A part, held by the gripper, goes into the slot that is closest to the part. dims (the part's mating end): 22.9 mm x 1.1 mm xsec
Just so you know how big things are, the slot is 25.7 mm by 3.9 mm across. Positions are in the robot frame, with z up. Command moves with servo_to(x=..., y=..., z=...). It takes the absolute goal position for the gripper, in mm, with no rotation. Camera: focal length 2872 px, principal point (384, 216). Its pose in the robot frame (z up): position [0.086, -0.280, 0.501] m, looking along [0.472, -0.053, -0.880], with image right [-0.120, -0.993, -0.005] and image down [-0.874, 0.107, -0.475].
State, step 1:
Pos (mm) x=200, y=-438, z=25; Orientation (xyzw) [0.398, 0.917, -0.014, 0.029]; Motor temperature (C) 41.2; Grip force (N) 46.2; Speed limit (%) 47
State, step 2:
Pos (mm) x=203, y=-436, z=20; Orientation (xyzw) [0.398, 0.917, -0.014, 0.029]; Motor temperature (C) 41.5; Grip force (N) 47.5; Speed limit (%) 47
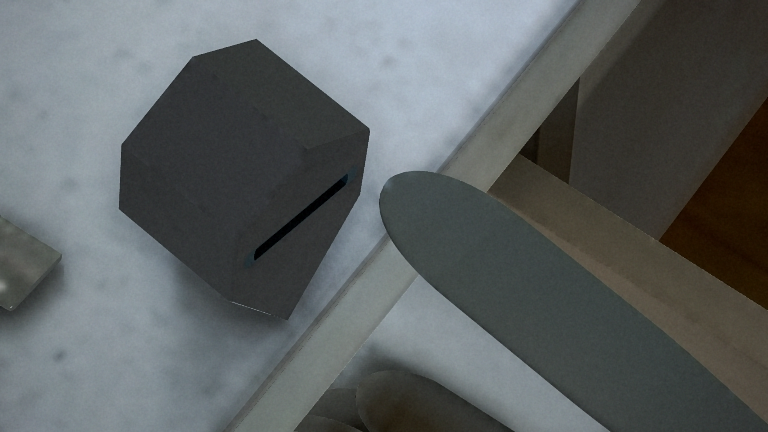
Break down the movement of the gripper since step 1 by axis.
x=3, y=2, z=-5
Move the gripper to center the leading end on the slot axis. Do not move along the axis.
servo_to(x=191, y=-422, z=23)
